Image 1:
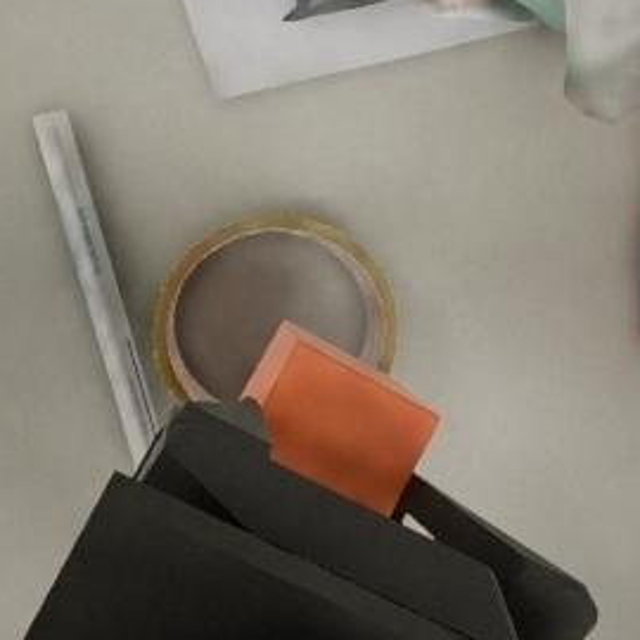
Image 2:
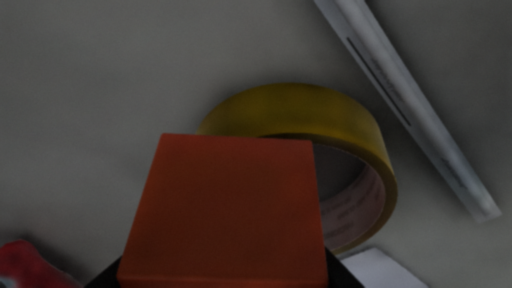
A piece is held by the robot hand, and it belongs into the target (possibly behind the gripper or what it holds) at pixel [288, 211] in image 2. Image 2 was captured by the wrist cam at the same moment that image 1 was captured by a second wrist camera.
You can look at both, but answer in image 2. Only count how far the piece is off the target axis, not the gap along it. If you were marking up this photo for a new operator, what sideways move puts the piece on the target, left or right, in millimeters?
Right, 21 mm

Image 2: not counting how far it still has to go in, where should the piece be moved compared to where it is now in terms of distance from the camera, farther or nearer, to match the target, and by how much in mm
farther, 21 mm

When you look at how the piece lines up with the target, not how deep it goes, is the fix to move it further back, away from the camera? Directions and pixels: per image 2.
Yes
